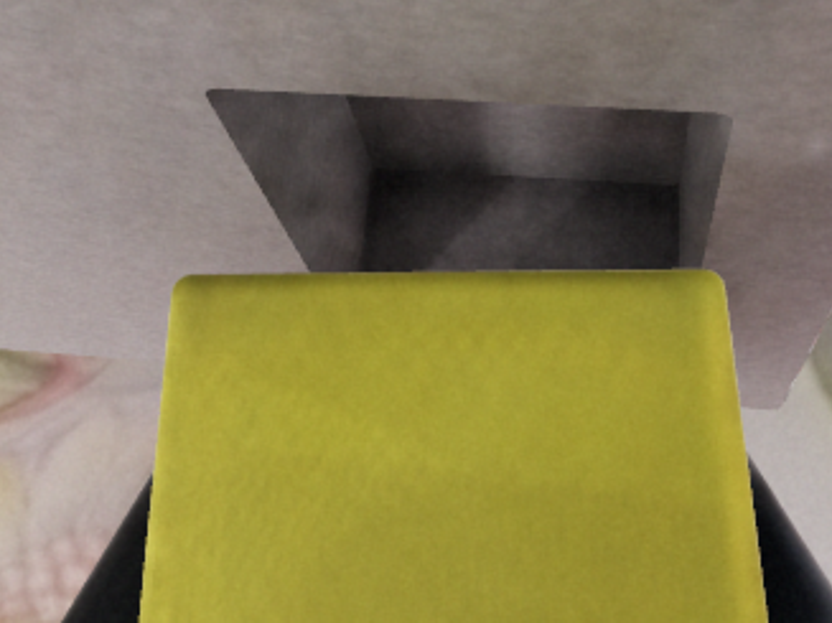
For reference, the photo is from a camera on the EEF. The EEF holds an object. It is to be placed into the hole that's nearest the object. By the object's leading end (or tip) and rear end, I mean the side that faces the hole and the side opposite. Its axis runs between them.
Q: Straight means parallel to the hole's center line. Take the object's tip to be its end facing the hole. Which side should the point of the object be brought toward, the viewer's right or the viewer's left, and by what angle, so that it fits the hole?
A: The viewer's right, 6°

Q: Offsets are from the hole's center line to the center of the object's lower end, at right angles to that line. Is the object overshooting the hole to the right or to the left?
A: left

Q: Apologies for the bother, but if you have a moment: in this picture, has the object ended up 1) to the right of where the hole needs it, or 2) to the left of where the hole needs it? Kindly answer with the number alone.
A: 2

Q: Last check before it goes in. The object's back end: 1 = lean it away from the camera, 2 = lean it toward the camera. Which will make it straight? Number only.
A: 1

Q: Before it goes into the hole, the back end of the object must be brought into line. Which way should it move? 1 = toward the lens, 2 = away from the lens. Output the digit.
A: 2

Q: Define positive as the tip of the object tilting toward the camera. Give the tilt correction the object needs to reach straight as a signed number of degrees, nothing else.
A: 2
